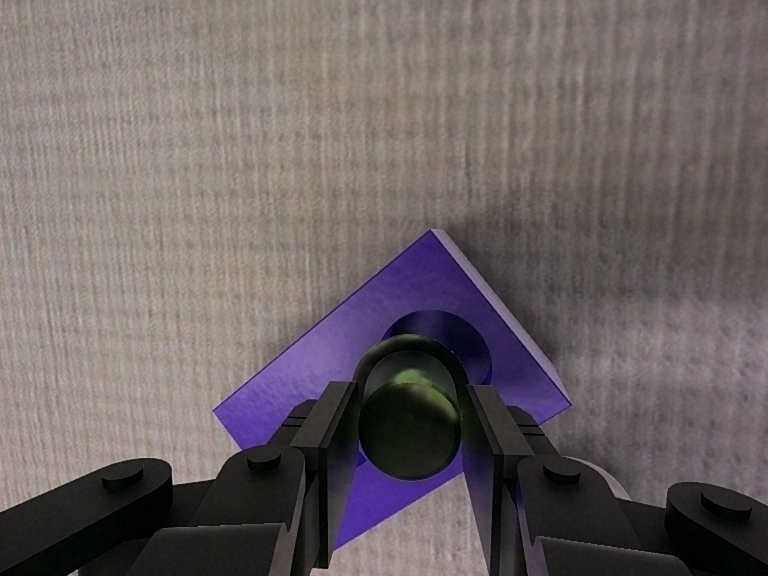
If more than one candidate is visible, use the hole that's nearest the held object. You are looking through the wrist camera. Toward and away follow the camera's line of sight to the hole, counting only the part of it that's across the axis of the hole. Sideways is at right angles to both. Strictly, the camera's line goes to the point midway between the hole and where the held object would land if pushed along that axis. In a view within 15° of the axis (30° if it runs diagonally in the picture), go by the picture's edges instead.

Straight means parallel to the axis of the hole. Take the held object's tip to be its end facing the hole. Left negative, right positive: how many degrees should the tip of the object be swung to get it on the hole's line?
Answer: 8°

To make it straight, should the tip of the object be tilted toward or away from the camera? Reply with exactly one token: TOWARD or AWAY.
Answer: TOWARD

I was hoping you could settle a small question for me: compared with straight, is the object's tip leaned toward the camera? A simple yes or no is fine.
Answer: No

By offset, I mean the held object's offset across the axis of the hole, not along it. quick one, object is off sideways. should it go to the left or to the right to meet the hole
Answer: to the right

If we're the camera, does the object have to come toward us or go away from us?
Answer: toward us

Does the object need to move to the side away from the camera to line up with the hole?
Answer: No

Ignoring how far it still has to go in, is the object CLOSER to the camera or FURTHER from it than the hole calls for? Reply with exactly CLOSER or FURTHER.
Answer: FURTHER
